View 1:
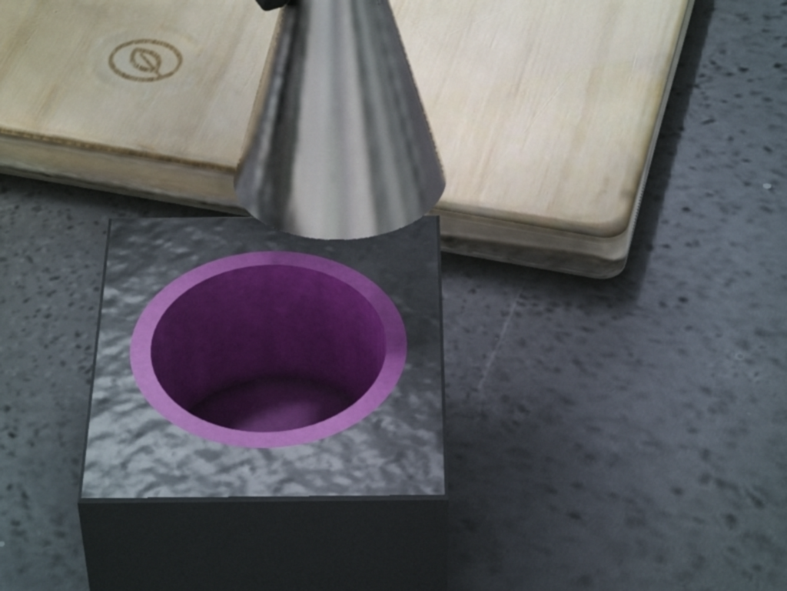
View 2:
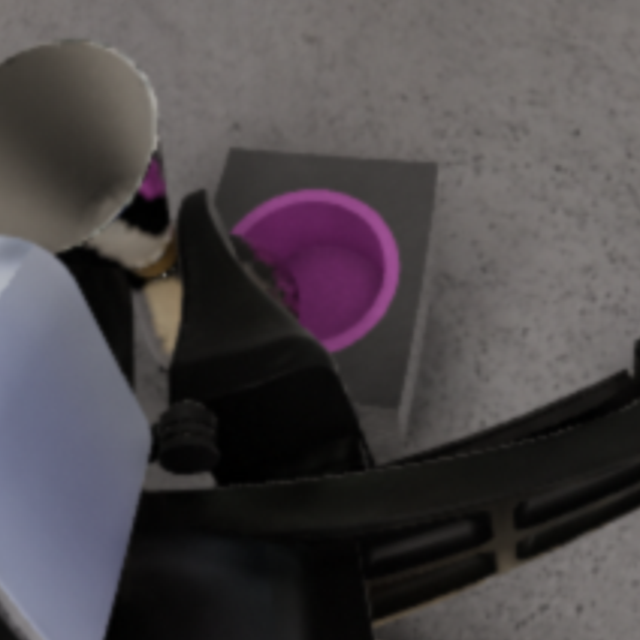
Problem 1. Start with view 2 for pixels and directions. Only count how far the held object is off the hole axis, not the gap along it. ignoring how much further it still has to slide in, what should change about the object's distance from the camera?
make it farther

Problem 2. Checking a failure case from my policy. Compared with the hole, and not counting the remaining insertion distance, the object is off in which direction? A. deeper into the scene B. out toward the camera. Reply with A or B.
B

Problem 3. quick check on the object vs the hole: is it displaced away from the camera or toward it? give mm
toward the camera, 11 mm

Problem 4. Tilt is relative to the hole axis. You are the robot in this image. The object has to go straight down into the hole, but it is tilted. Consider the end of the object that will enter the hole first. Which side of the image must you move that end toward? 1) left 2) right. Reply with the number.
1

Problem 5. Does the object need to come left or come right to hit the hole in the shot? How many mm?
Right, 29 mm

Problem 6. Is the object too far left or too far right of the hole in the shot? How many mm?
Left, 29 mm

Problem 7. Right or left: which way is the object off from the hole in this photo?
It's off to the left.

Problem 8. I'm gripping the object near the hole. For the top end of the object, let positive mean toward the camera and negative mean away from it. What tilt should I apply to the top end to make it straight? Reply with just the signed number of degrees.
-6

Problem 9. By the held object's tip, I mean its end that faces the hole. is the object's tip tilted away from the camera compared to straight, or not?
yes

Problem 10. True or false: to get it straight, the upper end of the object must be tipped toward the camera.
False
